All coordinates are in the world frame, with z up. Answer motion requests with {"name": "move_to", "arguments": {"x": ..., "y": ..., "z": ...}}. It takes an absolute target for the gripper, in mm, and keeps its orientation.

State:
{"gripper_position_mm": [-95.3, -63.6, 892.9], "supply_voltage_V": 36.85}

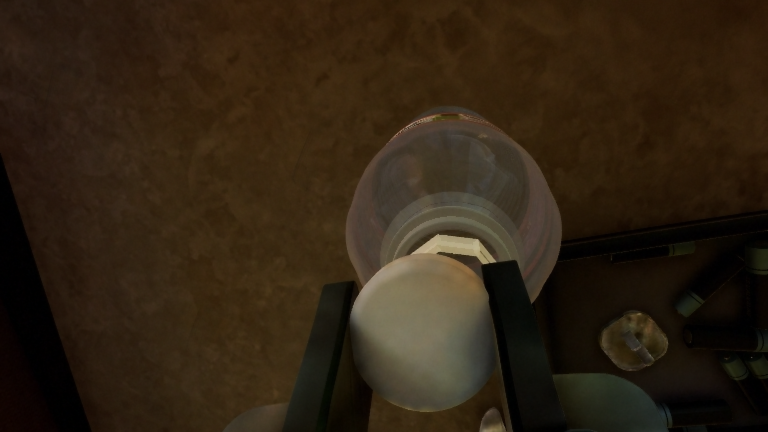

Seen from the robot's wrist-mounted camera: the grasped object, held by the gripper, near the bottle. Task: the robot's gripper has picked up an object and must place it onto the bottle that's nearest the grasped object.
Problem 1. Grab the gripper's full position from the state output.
[-95.3, -63.6, 892.9]
